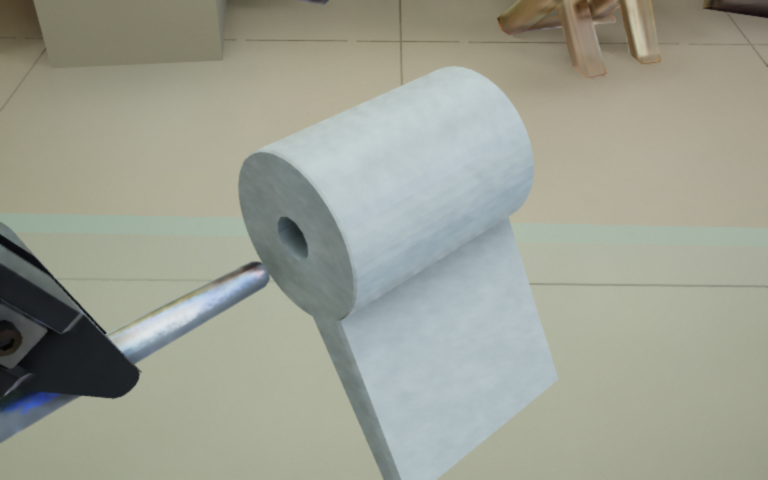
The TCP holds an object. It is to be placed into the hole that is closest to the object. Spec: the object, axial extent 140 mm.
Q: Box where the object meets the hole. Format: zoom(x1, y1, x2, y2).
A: zoom(160, 160, 340, 340)
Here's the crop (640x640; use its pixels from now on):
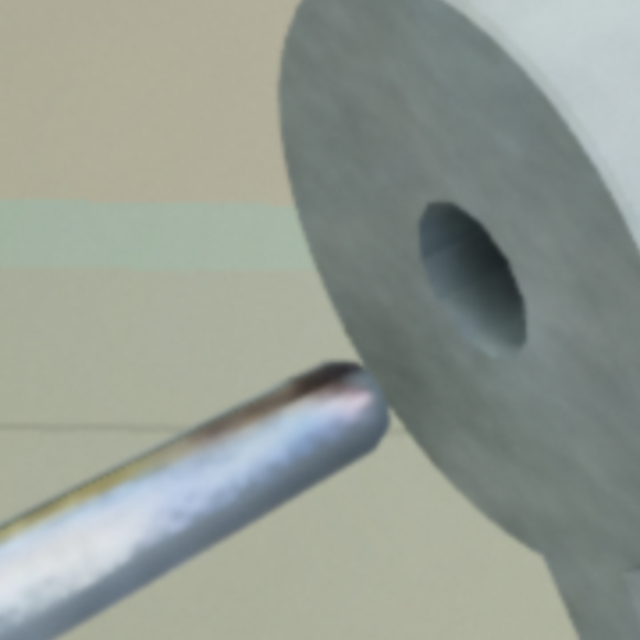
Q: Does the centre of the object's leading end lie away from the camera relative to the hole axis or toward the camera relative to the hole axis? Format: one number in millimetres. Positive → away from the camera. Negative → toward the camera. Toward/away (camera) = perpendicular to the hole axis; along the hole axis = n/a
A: +10.3
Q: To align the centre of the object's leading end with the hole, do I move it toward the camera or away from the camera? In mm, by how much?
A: toward, 10.3 mm
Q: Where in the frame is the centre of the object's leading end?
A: (372, 393)
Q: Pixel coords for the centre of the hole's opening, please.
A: (471, 280)
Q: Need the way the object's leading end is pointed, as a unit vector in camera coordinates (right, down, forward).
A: [0.73, -0.42, 0.54]
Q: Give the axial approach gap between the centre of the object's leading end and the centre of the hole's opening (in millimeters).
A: 5.6 mm
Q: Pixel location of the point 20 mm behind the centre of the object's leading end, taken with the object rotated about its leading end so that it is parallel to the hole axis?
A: (121, 529)
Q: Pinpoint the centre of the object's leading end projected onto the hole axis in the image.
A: (404, 316)
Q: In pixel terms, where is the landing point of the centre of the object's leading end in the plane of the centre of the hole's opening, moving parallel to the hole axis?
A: (437, 358)
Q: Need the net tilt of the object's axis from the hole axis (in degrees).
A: 0.2°
